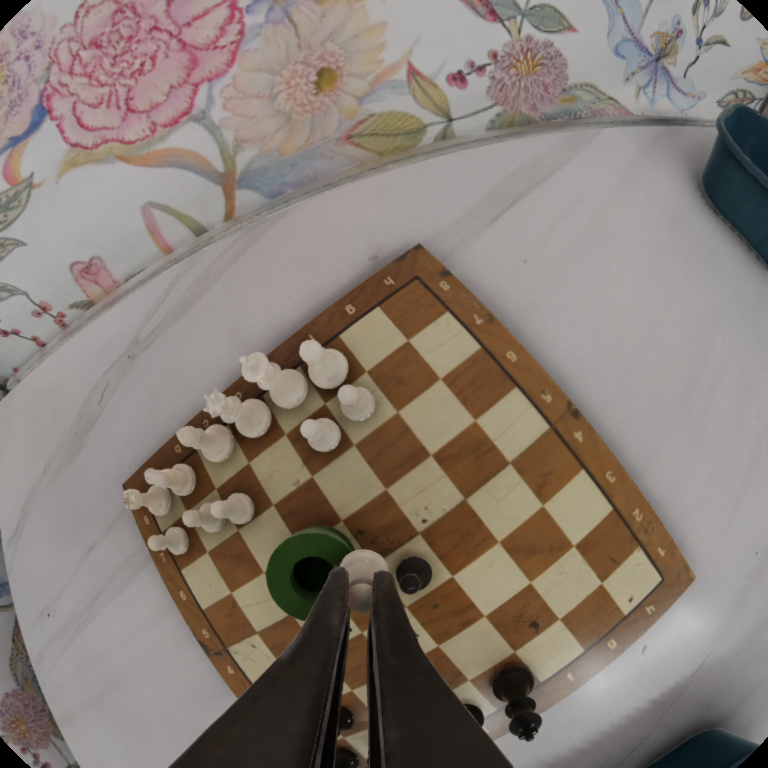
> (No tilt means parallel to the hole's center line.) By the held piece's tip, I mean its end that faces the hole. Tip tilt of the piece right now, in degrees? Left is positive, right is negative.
-7°
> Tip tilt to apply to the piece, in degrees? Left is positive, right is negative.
+7°
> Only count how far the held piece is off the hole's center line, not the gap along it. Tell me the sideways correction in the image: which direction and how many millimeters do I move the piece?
Left, 16 mm
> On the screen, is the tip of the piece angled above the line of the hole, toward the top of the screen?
Yes
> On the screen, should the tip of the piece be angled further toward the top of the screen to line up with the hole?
No
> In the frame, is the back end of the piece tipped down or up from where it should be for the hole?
down
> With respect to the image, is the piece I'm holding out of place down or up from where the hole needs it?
up
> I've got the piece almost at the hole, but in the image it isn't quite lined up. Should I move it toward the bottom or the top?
bottom
